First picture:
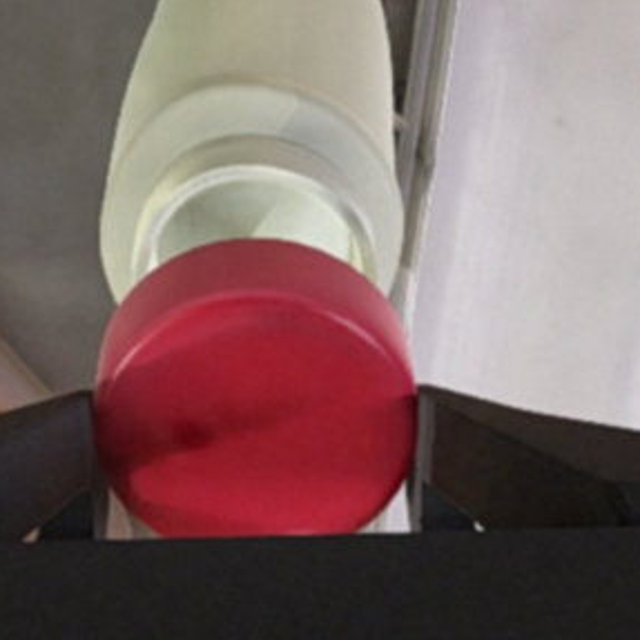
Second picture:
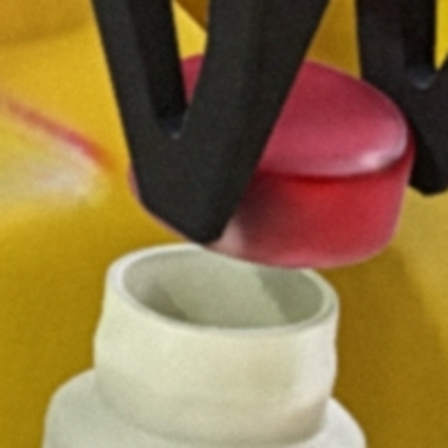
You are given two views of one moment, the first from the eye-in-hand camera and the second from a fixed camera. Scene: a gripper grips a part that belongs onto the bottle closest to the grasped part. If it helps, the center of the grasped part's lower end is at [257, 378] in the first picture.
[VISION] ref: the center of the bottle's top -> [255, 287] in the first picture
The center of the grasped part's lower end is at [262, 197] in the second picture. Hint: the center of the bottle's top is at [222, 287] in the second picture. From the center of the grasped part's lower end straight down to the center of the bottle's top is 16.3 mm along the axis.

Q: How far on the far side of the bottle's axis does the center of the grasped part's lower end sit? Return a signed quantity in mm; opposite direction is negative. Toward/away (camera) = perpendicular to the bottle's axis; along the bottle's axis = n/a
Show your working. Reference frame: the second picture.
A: The second picture: leading end at [262, 197], bottle at [222, 287]
The first picture: leading end at [257, 378], bottle at [255, 287]
Let g be the gap along the axis, d the offset away from the second picture's camera, and s the offset to the right in the second picture
s ≈ 4.1 mm
In the second picture it looks 13.1 mm out along the axis: 0.92 g + 0.39 d = 13.1
In the first picture it looks 11.3 mm out along the axis: 0.31 g - 0.71 d + 0.64 s = 11.3
Solving: g = 16.4 mm, d = -5.1 mm
So: -5.1
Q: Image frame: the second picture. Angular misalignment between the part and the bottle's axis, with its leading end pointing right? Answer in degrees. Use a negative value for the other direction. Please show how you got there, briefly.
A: Leading end at [262, 197]
10 mm back along its center line: [276, 135]
If it were straight, that would be at [270, 130]
The difference has a component of 6.6 px right
At about 7.25 px/mm, that's 6.6 / 7.25 = 0.9 mm
Its rear end leans asin(0.9 / 10) = 5° that way, so its leading end points left
So: -5
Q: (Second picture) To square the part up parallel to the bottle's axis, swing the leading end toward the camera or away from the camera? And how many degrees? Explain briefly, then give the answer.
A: Leading end at [262, 197]
10 mm back along its center line: [276, 135]
If it were straight, that would be at [270, 130]
The difference has a component of 3.2 px toward the camera
At about 2.58 px/mm, that's 3.2 / 2.58 = 1.2 mm
Its rear end leans asin(1.2 / 10) = 7° that way, so its leading end points away from the camera
So: toward, 7°
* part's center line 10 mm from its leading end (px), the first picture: [257, 423]
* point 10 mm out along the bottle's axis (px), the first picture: [256, 312]
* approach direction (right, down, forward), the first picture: [-0.08, -0.43, 0.90]
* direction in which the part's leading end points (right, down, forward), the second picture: [-0.13, 0.85, 0.52]
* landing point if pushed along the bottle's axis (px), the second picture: [249, 304]
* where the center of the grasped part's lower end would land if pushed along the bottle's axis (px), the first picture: [255, 332]
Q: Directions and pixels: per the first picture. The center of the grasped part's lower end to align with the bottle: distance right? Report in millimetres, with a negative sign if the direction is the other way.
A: 0.3
